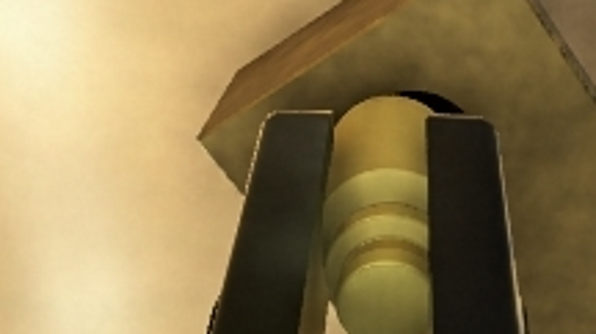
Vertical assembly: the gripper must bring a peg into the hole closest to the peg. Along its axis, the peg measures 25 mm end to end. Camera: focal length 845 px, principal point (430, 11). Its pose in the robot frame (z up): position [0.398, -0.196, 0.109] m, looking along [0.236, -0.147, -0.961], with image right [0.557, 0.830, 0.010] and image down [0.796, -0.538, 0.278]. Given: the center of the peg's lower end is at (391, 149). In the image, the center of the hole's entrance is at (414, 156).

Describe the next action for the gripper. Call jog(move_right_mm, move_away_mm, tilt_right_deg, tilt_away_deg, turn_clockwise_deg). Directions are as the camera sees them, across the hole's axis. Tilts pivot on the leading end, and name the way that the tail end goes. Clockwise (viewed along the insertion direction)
jog(2.5, 2.2, -1, -3, 0)
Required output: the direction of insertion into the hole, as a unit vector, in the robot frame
[0.00, 0.00, -1.00]
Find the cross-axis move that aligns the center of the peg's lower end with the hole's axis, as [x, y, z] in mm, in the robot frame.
[3.3, 0.7, 0.0]
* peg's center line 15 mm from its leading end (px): (387, 229)
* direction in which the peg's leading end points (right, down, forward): [-0.02, -0.33, 0.95]
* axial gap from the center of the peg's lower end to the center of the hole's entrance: 0.3 cm
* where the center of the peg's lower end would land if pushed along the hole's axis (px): (392, 136)
